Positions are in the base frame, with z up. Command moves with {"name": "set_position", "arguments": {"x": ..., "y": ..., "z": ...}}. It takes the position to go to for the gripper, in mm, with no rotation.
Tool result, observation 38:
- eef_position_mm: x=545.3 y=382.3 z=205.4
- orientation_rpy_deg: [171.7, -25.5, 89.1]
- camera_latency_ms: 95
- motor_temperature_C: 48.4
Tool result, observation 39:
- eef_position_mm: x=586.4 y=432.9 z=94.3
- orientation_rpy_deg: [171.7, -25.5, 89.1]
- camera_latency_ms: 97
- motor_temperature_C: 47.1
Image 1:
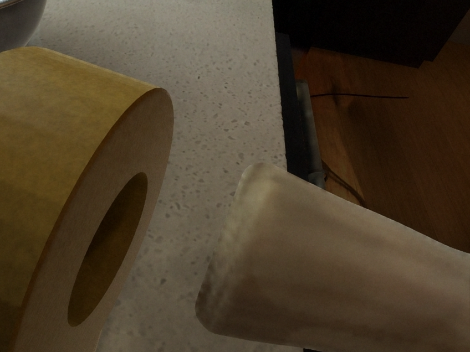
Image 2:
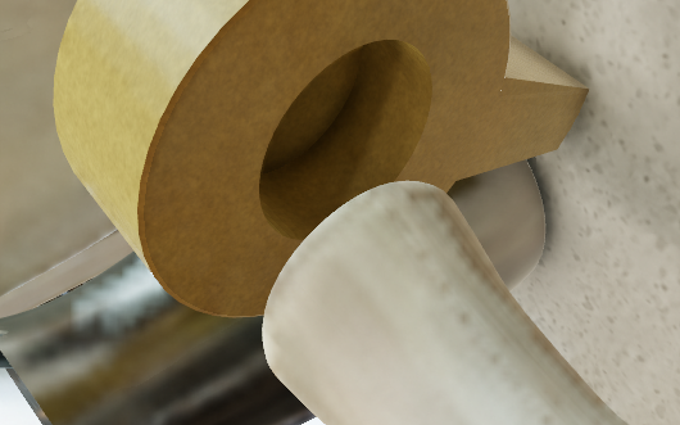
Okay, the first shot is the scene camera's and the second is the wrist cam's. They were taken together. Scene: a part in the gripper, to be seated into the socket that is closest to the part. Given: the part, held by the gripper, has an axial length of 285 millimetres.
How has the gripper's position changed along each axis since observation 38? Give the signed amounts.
x=41.1 y=50.6 z=-111.1
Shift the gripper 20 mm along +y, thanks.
{"name": "set_position", "arguments": {"x": 586.4, "y": 452.9, "z": 94.3}}
